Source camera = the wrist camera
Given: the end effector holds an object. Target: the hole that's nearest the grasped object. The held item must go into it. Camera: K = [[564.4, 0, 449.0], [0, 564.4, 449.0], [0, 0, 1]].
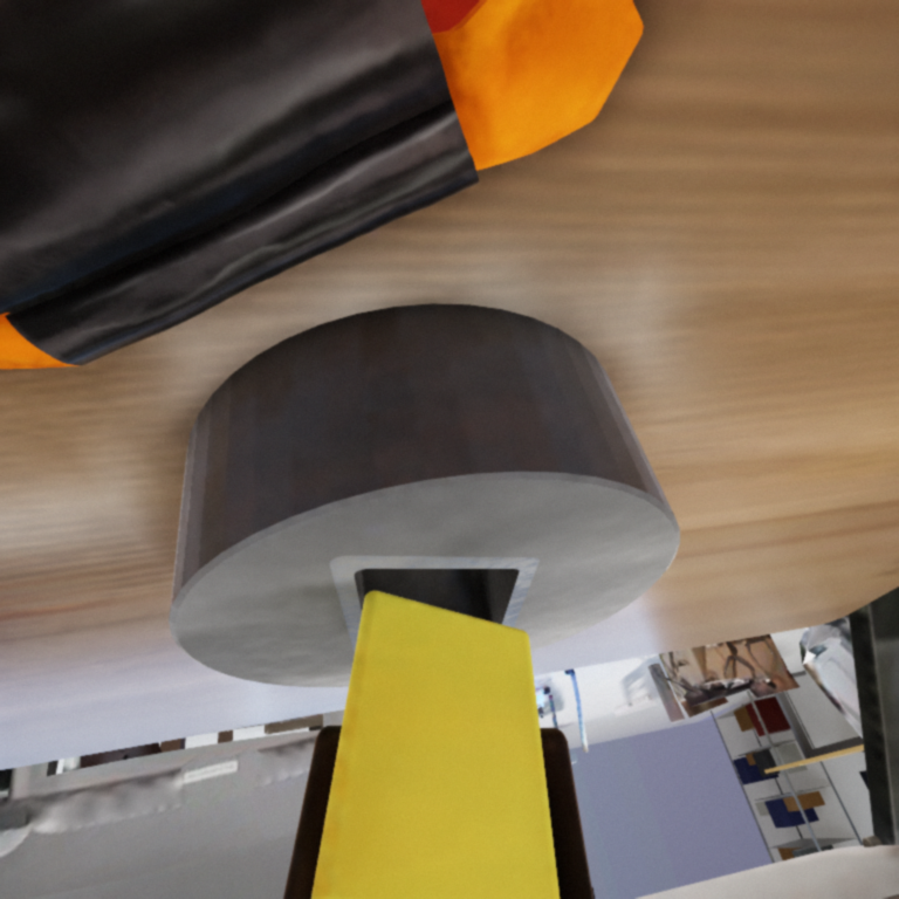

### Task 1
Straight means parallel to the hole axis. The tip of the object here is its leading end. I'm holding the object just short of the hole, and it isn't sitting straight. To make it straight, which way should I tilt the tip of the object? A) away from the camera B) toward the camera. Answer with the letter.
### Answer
B

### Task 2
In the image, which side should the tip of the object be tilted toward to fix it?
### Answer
Left

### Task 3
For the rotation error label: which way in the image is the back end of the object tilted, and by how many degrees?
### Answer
Left, 10°

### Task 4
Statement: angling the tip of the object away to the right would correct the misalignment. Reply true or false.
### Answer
false
